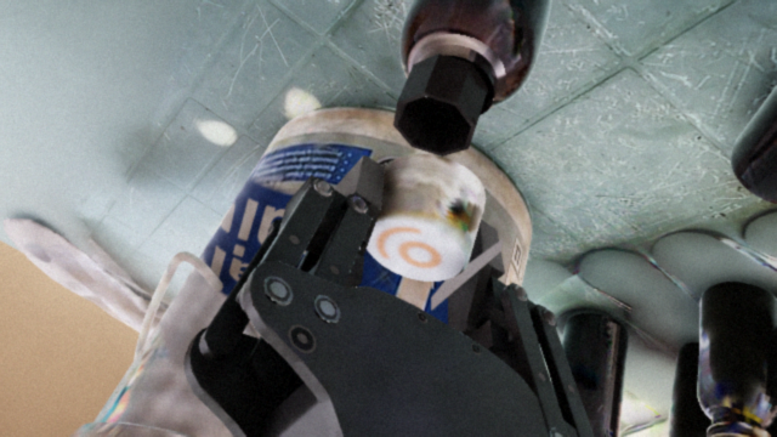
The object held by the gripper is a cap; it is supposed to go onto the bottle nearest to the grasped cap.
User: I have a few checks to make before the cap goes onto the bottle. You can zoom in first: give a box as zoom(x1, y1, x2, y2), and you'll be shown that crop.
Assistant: zoom(330, 10, 590, 270)
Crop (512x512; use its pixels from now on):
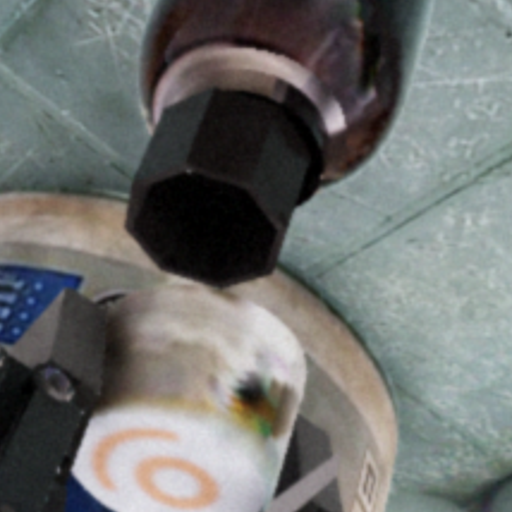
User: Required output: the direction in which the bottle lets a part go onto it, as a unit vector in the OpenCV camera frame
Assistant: [0.29, -0.77, 0.56]
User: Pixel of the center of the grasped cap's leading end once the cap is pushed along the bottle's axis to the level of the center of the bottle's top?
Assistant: (238, 247)
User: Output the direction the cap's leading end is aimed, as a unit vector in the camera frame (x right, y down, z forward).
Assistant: [0.26, -0.78, 0.57]
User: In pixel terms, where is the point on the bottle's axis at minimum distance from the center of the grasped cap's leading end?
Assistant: (162, 340)
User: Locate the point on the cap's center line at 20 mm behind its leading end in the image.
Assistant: (166, 470)
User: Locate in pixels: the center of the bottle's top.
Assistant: (203, 229)
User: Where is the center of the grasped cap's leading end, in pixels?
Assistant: (200, 359)
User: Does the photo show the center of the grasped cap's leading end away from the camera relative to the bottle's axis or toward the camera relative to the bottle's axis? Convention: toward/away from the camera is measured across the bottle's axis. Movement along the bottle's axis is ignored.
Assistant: away
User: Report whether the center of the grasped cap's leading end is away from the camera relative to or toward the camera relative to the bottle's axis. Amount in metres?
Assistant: away, 0.0013 m
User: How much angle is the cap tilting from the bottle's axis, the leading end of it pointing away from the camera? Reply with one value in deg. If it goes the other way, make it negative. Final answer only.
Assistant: 0
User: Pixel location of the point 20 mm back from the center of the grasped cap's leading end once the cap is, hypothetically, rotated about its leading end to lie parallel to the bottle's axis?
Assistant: (162, 469)
